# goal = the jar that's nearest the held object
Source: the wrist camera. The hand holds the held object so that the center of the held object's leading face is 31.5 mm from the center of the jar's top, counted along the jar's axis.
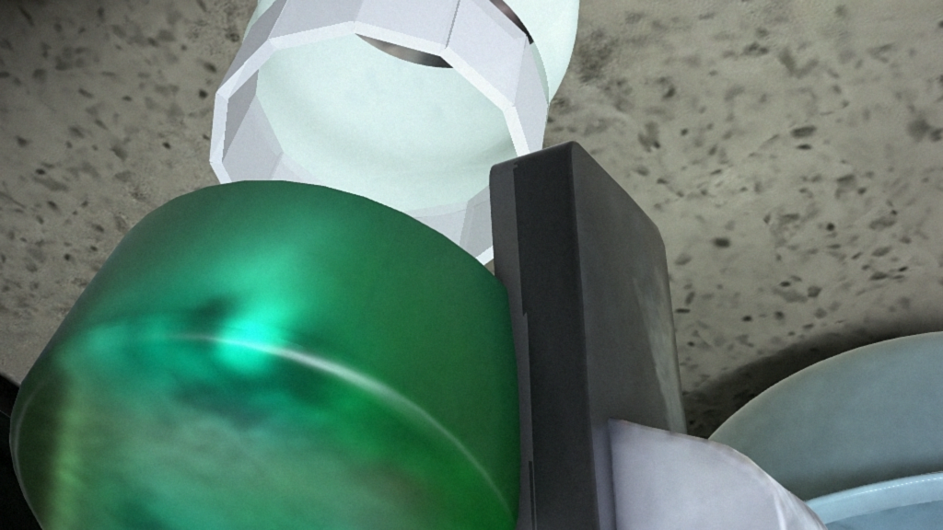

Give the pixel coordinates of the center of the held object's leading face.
x=328, y=378
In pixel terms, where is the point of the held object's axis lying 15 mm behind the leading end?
x=267, y=510
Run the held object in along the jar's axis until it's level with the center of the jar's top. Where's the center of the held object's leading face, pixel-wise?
x=391, y=164
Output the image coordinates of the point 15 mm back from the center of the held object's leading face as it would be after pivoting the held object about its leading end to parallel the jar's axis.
x=285, y=519
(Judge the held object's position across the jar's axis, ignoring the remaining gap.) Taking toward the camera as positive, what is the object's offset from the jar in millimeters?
1.6 mm
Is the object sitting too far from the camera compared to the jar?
No
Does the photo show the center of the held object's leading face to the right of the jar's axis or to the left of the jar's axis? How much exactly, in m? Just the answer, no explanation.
right, 0.0020 m
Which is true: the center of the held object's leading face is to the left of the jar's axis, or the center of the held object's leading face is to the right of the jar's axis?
right
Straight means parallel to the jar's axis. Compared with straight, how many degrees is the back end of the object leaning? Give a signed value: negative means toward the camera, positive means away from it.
-2°
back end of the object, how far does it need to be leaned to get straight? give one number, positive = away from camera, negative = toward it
+2°
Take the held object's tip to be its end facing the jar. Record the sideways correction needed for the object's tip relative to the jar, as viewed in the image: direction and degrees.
Left, 6°
